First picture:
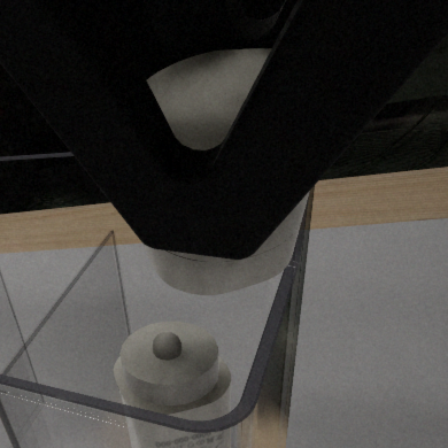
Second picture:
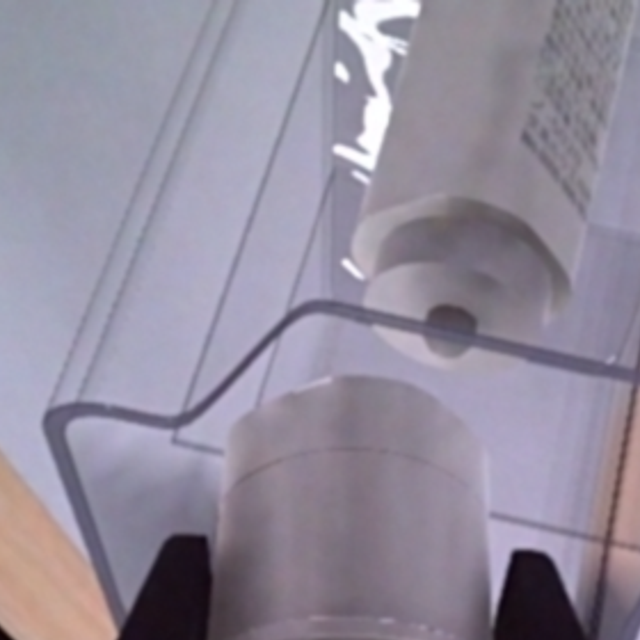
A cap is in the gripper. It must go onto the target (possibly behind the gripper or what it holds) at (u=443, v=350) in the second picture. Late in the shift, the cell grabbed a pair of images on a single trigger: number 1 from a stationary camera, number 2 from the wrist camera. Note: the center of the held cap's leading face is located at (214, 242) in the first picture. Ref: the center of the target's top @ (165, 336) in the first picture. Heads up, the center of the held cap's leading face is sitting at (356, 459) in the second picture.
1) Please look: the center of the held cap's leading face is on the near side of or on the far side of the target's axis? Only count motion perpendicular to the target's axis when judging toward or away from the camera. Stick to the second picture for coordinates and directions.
Near side
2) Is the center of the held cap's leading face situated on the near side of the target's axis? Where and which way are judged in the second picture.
Yes
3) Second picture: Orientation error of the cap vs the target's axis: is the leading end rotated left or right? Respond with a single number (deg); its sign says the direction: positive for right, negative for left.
-11
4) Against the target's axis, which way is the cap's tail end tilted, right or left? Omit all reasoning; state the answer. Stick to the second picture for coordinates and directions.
Right
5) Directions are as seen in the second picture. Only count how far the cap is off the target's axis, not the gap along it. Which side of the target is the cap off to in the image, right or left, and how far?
Left, 5.5 mm
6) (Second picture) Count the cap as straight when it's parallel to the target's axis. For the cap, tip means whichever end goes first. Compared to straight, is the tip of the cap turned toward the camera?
No
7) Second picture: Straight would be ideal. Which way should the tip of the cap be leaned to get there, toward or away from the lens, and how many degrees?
Toward the lens, 9°
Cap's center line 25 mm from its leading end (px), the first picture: (227, 106)
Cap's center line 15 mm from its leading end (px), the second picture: (352, 598)
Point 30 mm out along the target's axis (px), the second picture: (376, 610)
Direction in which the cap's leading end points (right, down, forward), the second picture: [0.00, -0.84, 0.54]
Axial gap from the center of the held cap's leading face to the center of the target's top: 19.1 mm
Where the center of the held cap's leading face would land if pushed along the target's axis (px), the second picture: (403, 293)
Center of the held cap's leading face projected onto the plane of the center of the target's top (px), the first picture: (216, 327)
